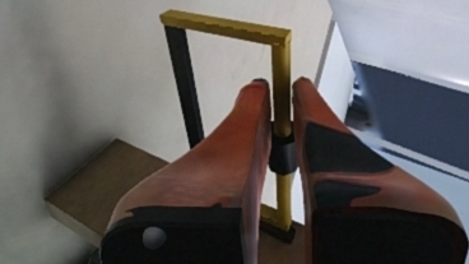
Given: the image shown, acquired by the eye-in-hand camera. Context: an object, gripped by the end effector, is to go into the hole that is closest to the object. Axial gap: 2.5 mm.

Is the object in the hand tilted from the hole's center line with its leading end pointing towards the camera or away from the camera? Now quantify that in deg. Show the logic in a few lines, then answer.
If it were straight, the object would be seen about 34° from end-on
It's seen about 33° from end-on
Its back end leans 34 - 33 = 1° towards the camera, so its leading end points away from the camera
So: away, 1 degree
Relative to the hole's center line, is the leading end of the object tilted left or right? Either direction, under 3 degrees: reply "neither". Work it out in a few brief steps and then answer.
Leading end at (241, 205)
50 mm back along its center line: (233, 137)
If it were straight, that would be at (242, 135)
The difference has a component of 8.8 px left
At about 2.17 px/mm, that's 8.8 / 2.17 = 4.1 mm
Its back end leans asin(4.1 / 50) = 5° that way, so its leading end points right
So: right
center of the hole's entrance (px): (243, 212)
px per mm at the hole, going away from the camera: 1.9
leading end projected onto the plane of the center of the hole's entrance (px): (241, 208)
